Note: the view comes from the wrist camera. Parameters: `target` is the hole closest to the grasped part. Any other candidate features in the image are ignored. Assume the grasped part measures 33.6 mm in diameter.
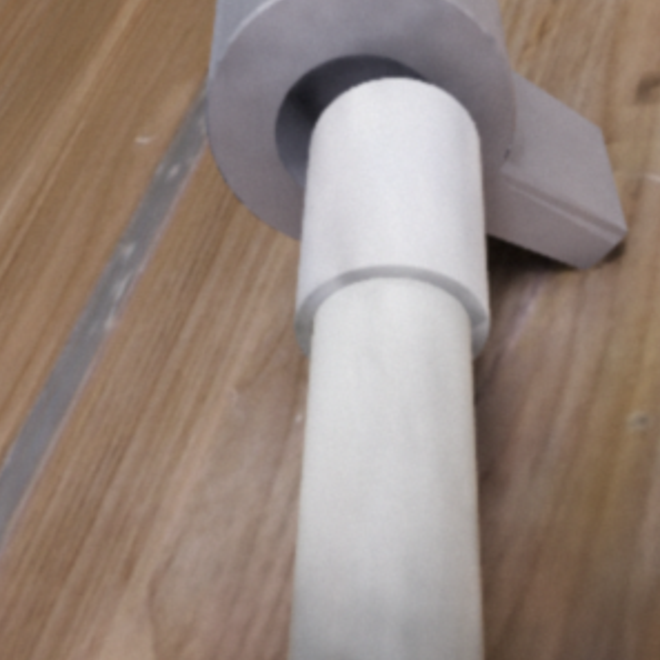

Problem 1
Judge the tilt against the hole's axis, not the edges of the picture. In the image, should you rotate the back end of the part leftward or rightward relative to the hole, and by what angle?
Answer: Rightward, 3°
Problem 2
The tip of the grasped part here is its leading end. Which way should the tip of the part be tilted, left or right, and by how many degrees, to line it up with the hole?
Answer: Left, 3 degrees
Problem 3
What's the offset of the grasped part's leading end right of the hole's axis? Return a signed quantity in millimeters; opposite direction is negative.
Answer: 6.4
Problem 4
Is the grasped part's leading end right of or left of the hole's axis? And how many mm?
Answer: Right, 6.4 mm
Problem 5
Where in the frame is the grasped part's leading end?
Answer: [394, 157]
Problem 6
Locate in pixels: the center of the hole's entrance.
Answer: [361, 139]
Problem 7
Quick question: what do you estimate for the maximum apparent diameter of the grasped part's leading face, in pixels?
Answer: 170 px
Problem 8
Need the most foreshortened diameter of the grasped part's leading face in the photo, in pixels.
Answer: 144 px
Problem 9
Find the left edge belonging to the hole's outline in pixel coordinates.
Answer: [276, 145]
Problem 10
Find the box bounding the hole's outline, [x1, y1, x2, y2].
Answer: [275, 54, 447, 207]
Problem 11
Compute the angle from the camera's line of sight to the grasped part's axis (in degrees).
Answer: 39°
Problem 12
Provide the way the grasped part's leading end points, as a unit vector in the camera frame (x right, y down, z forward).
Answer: [0.03, -0.89, 0.45]
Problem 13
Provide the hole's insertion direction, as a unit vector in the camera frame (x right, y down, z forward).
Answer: [-0.03, -0.89, 0.46]
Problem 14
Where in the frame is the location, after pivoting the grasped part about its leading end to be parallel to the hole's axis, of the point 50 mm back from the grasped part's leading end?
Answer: [407, 359]
